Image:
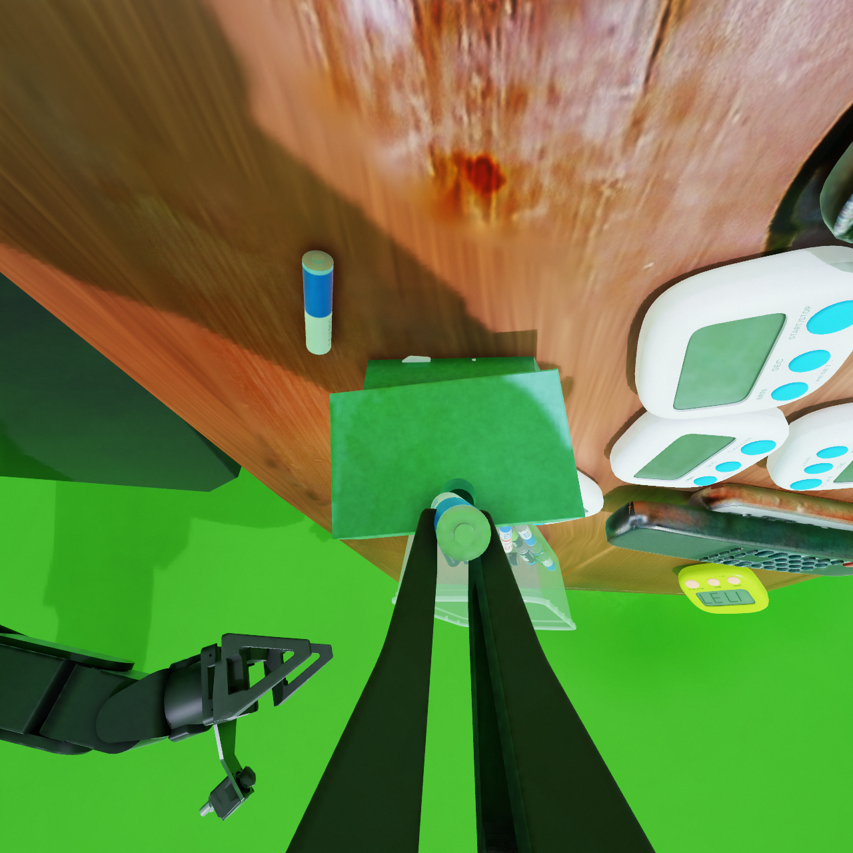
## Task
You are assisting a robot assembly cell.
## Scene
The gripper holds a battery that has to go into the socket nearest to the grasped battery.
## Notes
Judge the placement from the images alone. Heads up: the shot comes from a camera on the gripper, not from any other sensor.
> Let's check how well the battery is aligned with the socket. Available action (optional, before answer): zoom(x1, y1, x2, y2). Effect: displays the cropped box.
zoom(380, 440, 500, 560)
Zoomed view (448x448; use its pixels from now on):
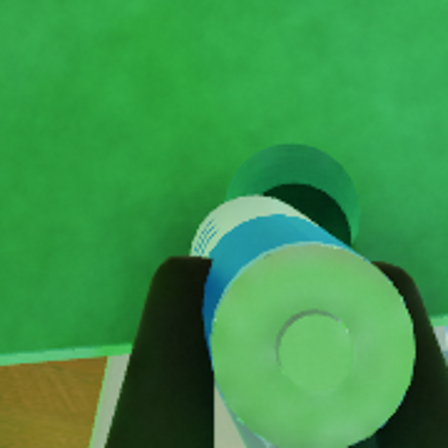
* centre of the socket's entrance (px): (291, 211)
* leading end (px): (254, 260)
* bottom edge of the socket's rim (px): (293, 280)
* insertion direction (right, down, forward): [0.09, 0.27, 0.96]
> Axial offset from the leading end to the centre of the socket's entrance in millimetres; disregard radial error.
Hard to tell from nearly end-on: about 0 to 12 mm. A side view would settle it.
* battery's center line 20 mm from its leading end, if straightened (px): (243, 239)
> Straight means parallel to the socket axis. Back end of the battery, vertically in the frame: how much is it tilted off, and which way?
10°, down
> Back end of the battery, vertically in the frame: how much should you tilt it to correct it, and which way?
10°, up
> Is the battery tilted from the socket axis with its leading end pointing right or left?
left
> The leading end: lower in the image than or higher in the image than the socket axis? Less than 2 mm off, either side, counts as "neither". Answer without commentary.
lower
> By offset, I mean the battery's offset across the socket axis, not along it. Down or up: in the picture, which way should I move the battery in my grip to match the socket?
up
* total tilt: 11°
